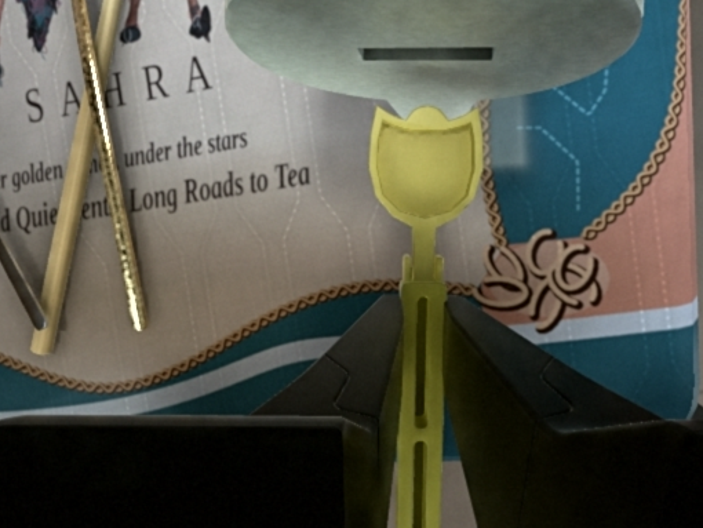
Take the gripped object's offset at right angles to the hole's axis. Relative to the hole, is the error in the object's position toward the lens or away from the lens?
Away from the lens
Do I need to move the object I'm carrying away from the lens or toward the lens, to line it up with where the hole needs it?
I need to move it toward the lens.
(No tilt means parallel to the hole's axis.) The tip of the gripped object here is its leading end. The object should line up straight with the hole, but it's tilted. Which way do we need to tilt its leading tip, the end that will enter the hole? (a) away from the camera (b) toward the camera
a
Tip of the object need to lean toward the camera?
No
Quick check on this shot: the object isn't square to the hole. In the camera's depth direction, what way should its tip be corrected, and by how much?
Away from the camera, 4°
